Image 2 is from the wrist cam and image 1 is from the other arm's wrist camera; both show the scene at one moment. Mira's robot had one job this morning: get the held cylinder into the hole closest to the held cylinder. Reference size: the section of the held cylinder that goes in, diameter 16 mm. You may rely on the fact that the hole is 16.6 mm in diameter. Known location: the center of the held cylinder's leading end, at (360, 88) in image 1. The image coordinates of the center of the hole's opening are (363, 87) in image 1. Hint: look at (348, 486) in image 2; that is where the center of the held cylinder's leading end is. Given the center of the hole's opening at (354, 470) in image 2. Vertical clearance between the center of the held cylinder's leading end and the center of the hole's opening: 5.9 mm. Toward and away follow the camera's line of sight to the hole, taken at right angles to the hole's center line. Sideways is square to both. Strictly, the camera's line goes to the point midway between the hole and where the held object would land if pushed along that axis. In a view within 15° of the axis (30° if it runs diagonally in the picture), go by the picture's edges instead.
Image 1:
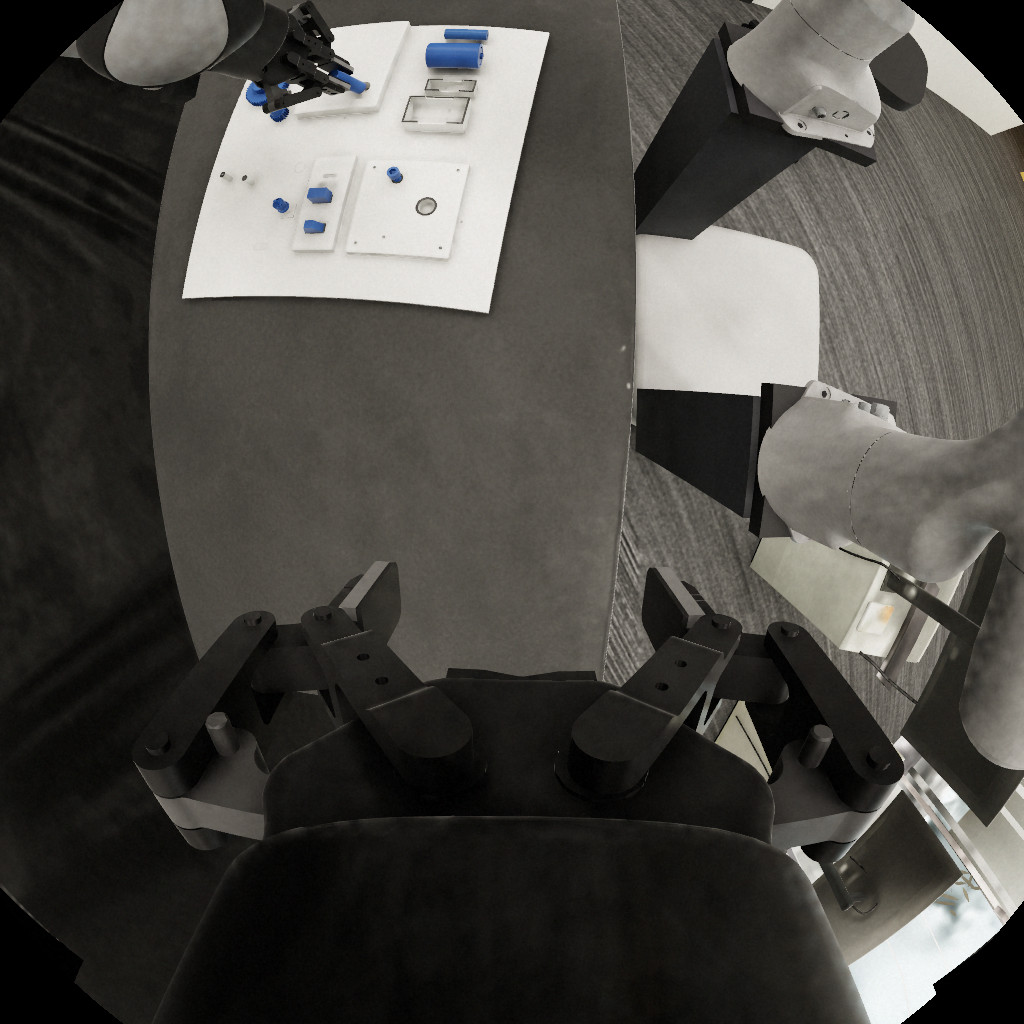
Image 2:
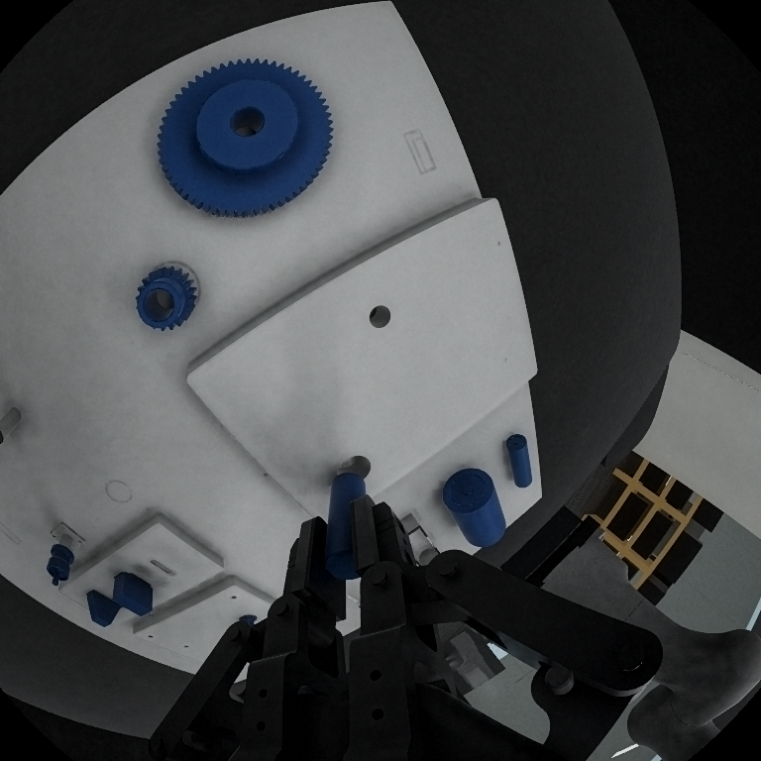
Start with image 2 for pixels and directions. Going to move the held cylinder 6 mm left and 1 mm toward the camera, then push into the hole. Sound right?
Not yet. That move goes the wrong way. Swing the held cylinder's rear end 16 degrees right and 14 degrees away from the camera, pivoting on its leading end. Move the held cylinder 6 mm right and 1 mm toward the camera. Then slide it straight in.
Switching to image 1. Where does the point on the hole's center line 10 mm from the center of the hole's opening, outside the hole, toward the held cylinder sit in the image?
(360, 82)
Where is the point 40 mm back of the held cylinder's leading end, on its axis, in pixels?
(338, 77)
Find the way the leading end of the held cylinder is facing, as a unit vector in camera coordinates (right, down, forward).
[0.32, -0.45, 0.84]
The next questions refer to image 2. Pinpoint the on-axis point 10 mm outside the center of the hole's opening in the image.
(362, 483)
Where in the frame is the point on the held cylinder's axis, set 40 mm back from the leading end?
(347, 546)
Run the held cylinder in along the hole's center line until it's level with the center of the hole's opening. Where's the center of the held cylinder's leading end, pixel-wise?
(344, 478)
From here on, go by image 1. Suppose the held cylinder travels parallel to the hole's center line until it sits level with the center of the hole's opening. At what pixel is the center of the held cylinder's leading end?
(362, 90)
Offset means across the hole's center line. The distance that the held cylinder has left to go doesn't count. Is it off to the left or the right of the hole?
left
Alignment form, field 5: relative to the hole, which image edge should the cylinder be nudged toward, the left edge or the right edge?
Right edge
